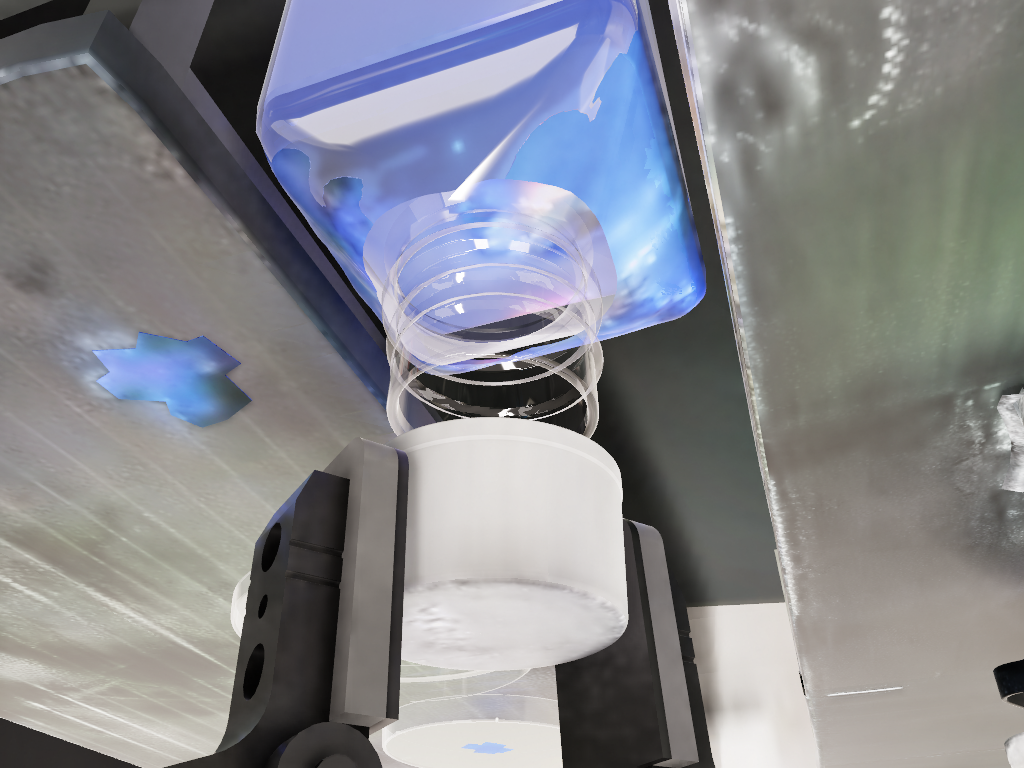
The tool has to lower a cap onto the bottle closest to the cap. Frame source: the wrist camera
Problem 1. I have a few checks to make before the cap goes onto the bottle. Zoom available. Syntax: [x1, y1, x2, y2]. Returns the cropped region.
[300, 260, 760, 720]
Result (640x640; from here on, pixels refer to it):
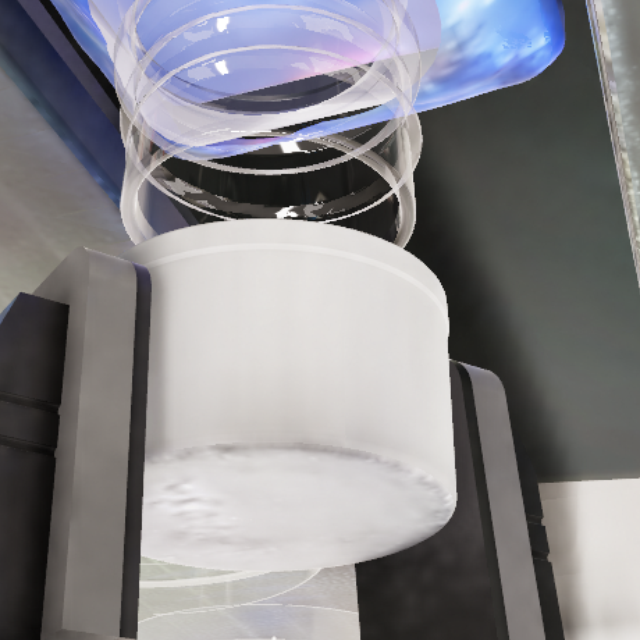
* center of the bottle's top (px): (267, 224)
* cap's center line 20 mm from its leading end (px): (265, 485)
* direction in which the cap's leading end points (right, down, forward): [-0.01, -0.82, 0.57]
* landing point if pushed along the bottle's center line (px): (266, 252)
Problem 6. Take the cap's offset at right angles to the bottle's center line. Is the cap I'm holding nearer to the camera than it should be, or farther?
It's farther than it should be.
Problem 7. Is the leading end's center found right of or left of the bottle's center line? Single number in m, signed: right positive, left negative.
-0.0002
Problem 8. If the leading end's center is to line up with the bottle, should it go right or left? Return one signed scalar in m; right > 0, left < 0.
+0.0002
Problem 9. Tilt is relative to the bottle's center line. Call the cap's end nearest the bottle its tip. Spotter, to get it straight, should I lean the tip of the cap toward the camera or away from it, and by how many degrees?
Away from the camera, 1.8°
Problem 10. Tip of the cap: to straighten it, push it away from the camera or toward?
Away
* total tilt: 1.8°
